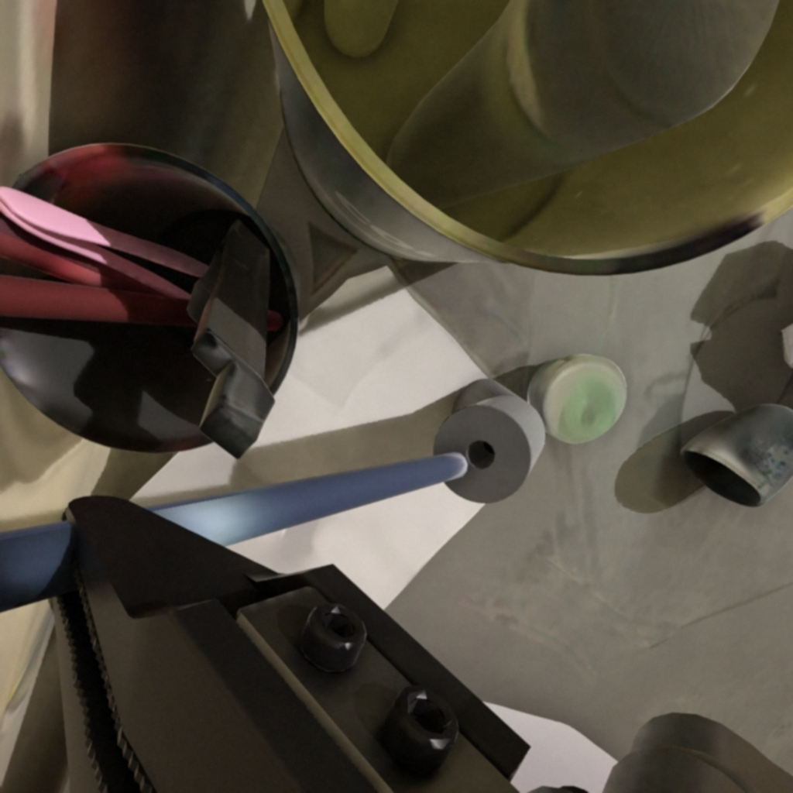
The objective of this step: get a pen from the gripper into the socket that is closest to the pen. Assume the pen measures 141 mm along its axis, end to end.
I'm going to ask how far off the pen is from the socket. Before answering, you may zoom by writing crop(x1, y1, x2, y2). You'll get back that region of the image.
crop(410, 410, 530, 530)
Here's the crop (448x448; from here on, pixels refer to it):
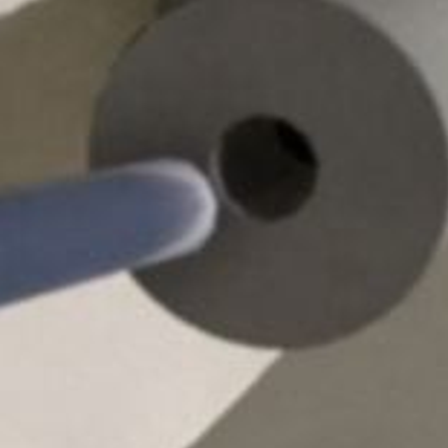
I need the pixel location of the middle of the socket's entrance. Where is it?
(263, 168)
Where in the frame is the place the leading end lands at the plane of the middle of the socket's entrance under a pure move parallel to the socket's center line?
(178, 202)
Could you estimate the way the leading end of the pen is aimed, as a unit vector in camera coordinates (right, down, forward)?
[0.50, 0.03, 0.87]
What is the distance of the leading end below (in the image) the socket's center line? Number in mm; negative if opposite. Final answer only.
3.7
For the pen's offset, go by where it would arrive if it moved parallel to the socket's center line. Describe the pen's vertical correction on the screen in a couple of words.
Move it up
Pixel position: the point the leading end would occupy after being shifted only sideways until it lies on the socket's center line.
(259, 171)
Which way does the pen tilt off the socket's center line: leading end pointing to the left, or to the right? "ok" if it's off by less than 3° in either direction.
Right
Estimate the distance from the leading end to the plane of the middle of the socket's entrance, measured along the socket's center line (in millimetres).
1.6
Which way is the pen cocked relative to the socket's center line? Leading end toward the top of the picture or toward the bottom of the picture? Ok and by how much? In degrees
5° down
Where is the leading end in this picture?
(174, 206)
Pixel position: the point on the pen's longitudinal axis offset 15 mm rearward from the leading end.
(103, 222)
